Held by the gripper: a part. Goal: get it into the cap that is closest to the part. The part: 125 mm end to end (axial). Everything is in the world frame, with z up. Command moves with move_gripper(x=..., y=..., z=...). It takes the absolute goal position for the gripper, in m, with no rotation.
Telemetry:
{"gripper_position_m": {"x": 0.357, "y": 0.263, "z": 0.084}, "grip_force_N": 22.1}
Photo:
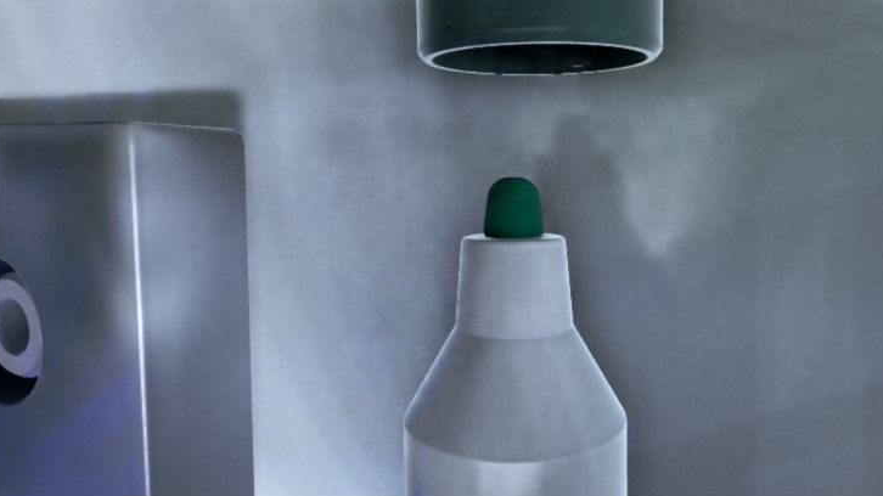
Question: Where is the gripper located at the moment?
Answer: {"x": 0.357, "y": 0.263, "z": 0.084}
